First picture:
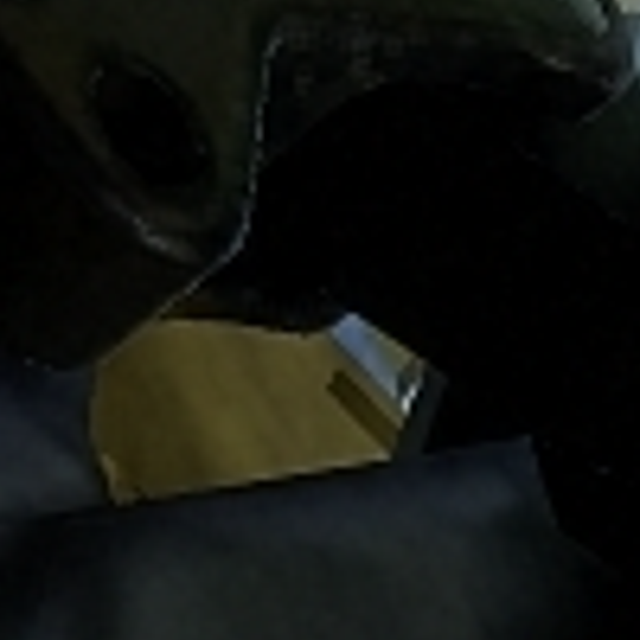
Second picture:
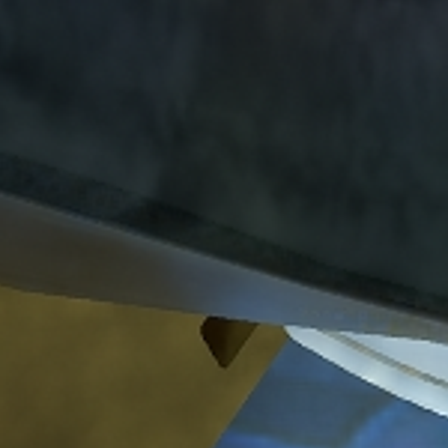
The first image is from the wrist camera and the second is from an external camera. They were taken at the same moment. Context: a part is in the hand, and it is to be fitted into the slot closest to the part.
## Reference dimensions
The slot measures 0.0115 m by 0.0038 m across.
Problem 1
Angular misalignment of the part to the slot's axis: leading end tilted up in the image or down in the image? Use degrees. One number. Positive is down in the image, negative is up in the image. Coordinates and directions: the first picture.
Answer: 0
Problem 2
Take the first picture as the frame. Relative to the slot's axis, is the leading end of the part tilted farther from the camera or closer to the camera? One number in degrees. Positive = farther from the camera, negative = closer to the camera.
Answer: 0
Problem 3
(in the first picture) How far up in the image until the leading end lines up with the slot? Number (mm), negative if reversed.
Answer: 0
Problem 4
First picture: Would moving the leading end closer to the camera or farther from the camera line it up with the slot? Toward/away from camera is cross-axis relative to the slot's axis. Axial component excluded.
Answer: closer
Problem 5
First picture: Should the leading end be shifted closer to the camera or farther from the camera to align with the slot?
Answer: closer
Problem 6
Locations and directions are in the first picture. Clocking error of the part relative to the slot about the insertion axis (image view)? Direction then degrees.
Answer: CCW 25 deg
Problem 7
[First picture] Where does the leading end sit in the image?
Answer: (404, 402)
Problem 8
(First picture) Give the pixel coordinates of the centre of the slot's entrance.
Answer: (378, 425)
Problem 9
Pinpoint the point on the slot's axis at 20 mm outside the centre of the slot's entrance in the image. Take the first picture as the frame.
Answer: (549, 291)
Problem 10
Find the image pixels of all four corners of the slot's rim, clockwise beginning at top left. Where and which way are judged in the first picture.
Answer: (336, 364), (429, 459), (421, 486), (326, 390)
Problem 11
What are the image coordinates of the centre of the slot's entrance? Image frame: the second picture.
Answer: (259, 283)
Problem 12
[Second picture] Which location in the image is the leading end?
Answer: (295, 313)
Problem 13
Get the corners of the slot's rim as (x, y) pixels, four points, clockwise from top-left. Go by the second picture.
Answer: (293, 195), (317, 239), (223, 373), (197, 330)
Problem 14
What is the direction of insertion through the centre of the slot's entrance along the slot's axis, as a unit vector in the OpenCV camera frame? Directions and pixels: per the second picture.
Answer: [-0.86, -0.13, 0.50]
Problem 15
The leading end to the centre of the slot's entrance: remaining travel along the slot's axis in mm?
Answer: 2 mm
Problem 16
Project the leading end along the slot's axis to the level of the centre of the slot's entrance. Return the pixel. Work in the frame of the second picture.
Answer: (267, 309)
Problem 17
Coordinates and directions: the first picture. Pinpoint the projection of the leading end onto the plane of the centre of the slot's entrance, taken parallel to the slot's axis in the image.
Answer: (386, 416)
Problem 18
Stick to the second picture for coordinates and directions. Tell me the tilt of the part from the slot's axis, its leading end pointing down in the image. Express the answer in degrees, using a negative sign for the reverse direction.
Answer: 0
